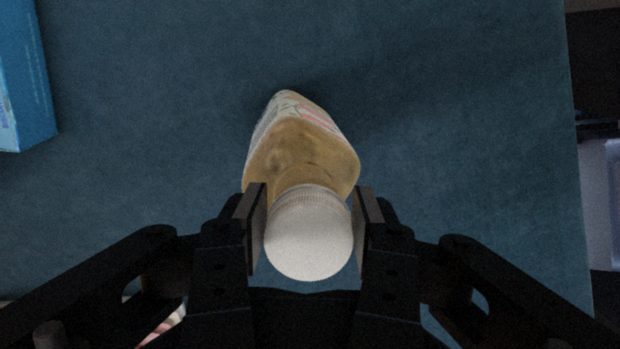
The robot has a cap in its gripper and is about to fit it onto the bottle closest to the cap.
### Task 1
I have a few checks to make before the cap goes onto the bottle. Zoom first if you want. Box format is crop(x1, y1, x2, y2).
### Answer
crop(260, 150, 410, 300)
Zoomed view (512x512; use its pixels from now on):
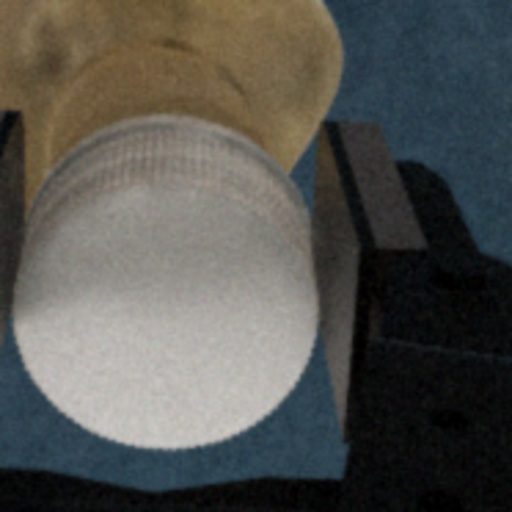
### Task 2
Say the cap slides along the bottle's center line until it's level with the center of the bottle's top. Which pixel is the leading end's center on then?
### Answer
[163, 225]
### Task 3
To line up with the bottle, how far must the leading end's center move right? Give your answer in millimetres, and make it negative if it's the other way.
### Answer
1
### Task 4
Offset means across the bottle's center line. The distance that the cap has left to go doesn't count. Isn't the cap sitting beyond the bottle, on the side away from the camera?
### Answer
Yes
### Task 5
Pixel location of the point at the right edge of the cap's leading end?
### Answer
[311, 228]
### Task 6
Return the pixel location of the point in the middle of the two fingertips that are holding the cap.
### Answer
[167, 207]
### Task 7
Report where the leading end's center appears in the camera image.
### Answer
[167, 249]
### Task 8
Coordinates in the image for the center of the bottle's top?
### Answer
[163, 203]
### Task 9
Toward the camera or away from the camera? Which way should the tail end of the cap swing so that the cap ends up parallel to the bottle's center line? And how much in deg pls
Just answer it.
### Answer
1° away
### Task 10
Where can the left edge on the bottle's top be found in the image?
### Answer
[45, 227]
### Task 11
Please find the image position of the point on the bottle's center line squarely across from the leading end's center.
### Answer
[168, 228]
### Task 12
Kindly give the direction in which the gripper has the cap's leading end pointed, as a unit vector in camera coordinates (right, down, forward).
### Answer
[0.02, -0.33, 0.95]
